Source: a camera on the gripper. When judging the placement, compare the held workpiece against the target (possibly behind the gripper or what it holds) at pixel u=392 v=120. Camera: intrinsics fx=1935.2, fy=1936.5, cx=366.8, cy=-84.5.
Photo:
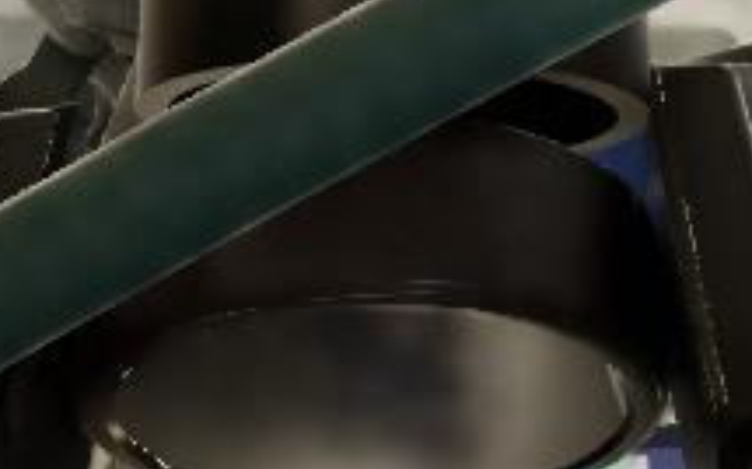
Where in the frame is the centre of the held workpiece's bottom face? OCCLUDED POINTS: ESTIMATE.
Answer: [369, 251]
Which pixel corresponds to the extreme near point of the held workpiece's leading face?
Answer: [367, 107]
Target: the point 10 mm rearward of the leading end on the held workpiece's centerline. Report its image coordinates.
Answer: [370, 371]
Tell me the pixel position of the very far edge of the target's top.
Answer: [391, 169]
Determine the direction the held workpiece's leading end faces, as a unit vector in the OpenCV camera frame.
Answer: [-0.01, -0.81, 0.59]
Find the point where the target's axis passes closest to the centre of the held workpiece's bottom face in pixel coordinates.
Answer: [392, 240]
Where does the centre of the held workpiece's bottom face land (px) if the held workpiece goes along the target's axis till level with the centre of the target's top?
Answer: [370, 136]
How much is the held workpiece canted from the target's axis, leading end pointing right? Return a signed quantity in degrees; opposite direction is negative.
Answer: -1
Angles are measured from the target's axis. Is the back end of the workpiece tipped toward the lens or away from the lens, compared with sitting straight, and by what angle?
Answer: Toward the lens, 18°
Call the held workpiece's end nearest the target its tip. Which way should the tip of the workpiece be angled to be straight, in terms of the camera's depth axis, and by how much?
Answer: Toward the camera, 18°
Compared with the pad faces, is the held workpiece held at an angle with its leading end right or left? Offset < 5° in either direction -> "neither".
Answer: neither
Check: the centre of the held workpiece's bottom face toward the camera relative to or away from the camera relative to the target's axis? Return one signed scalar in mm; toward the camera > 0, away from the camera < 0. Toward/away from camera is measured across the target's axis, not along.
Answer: -6
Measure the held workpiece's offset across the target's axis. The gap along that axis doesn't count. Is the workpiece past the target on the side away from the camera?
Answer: Yes
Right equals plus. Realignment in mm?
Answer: 2 mm
